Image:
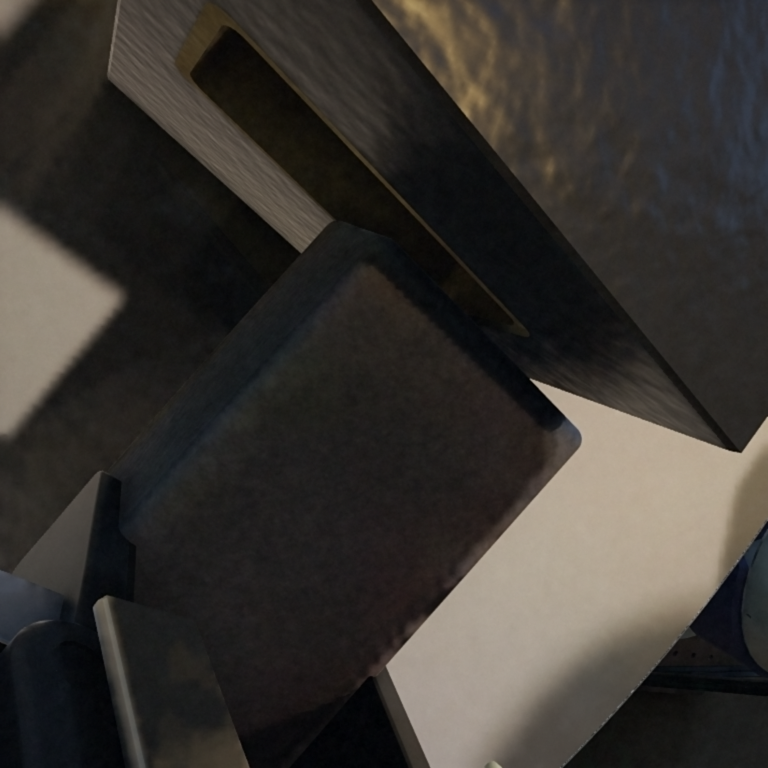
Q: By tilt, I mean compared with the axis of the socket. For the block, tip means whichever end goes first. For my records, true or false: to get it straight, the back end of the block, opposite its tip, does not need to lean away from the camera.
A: True
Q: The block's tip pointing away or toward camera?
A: toward
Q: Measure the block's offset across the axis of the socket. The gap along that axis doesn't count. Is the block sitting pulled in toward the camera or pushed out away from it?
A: Pushed out away from the camera, 9 mm.
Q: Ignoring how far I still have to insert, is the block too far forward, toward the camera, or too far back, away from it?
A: It's too far back.
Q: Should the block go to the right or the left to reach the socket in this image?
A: The left
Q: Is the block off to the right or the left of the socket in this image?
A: The right
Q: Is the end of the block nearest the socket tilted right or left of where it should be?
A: right
